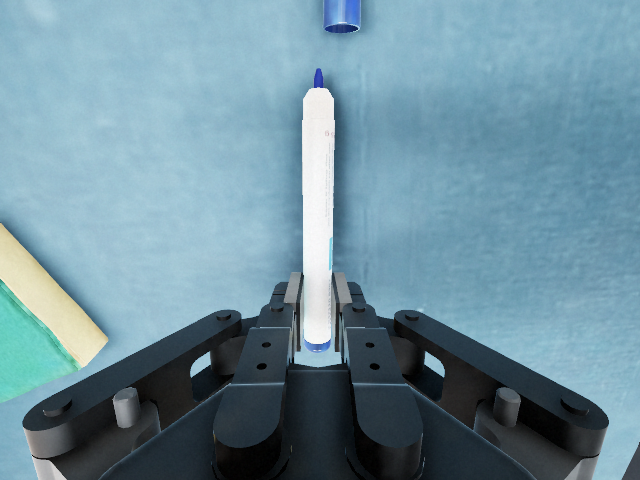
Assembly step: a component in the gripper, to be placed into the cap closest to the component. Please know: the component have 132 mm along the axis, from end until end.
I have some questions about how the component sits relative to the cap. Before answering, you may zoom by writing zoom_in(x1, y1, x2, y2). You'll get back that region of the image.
zoom_in(220, 10, 380, 170)
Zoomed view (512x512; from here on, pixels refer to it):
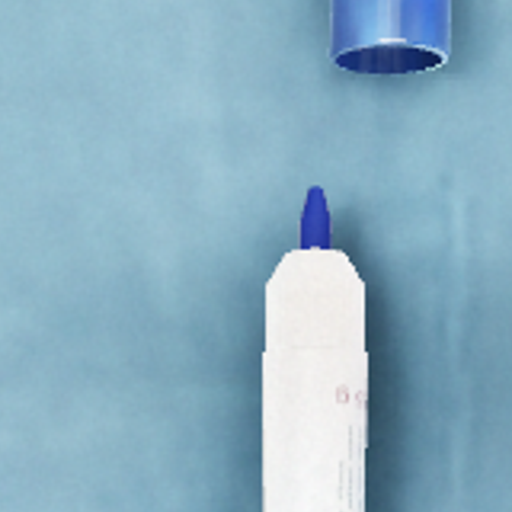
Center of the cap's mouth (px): [388, 60]
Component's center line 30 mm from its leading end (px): [314, 428]
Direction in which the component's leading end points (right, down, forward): [0.01, -0.97, -0.25]
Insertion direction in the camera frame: [0.00, -0.93, -0.37]
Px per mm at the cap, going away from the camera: 2.0
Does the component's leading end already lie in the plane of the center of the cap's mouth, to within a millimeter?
No
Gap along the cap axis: 1.45 cm
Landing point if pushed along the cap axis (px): [315, 56]
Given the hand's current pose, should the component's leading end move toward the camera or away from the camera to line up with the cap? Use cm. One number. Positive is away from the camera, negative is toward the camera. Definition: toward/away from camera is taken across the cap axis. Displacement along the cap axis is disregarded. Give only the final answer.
0.21
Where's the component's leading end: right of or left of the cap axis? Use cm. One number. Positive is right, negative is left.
-0.92
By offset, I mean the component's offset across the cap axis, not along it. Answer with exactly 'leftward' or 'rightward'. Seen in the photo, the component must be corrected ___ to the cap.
rightward
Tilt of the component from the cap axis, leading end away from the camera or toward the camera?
Away
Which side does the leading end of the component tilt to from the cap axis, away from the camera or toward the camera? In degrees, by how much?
Away, 7°
